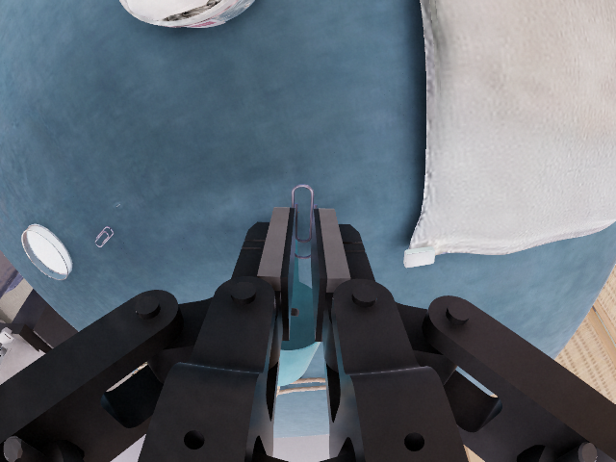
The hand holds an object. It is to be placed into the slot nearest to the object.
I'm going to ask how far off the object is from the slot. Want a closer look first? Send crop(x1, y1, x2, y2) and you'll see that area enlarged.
crop(170, 160, 370, 360)
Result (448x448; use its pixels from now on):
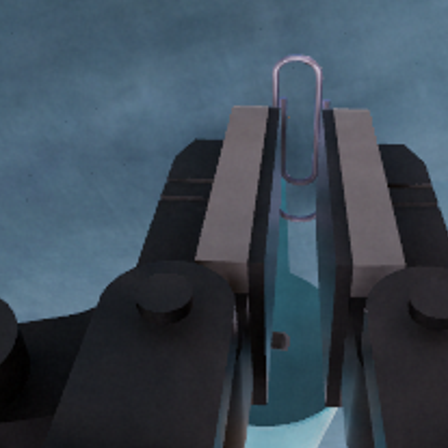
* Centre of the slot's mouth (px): (256,337)
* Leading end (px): (297,221)
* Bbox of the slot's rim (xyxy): [224, 325, 286, 349]
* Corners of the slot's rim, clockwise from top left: (226,325), (286,333), (286,349), (224,341)
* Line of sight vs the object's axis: 54°
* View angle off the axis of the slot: 37°
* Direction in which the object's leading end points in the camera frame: [-0.03, 0.86, 0.50]
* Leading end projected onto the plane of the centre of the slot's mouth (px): (271,316)
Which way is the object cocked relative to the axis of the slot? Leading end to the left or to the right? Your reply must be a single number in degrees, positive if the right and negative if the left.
12
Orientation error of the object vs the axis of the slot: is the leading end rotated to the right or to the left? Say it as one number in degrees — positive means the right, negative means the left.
12
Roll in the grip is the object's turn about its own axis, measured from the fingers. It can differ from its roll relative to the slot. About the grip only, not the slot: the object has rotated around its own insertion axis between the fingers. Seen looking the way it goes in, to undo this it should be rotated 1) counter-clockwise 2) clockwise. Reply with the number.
1
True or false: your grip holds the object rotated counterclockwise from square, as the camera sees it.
False
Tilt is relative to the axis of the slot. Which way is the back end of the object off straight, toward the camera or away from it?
Away from the camera, by 5°.
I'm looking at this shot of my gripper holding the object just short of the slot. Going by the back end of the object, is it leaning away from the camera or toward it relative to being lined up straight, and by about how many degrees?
Away from the camera, 5°
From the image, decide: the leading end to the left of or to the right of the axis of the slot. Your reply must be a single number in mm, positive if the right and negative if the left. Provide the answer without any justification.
1.6
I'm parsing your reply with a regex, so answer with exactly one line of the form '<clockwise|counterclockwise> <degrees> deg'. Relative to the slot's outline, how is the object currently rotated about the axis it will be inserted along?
clockwise 6 deg
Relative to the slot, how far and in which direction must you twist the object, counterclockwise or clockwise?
Twist it 6° counterclockwise.
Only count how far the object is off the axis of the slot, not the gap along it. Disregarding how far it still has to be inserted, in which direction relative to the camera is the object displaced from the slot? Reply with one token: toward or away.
away
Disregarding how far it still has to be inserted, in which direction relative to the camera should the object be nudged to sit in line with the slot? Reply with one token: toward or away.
toward
